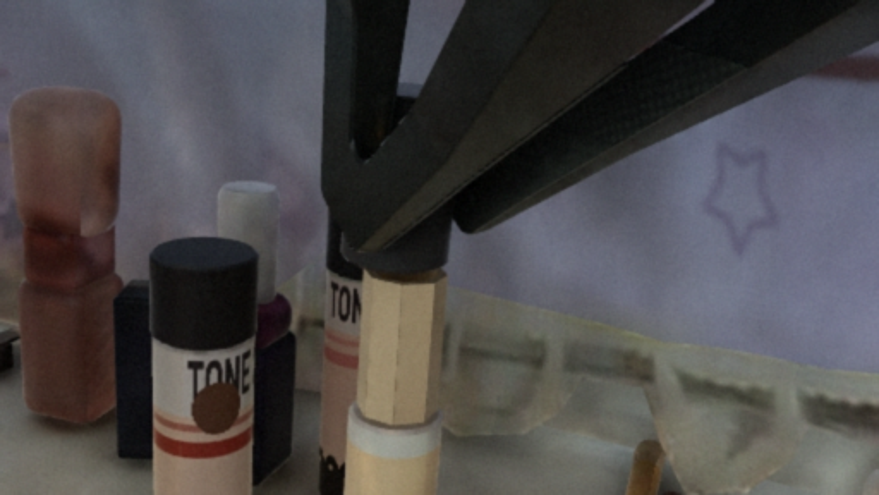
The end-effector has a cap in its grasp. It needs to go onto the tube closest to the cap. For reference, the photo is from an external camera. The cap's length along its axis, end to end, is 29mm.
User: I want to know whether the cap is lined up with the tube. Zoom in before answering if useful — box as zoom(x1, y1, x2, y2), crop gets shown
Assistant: zoom(230, 40, 550, 360)
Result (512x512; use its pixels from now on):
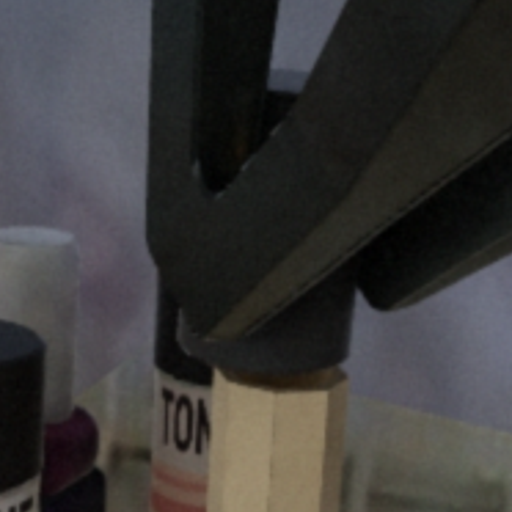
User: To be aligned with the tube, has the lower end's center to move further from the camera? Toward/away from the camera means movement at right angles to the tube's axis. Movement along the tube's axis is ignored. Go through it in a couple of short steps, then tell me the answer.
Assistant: Lower end at (263, 350), tube at (281, 371)
Gap along the axis ≈ 1.2 mm
Pushed straight on, it lands at (262, 360)
Its miss has a component of 8.8 px further from the camera
Scale that way ≈ 2.93 px/mm
Offset = 8.8 / 2.93 = 3.0 mm
Final answer: No
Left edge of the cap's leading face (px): (176, 343)
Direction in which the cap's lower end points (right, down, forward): [-0.09, 0.95, 0.29]
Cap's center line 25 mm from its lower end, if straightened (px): (278, 118)
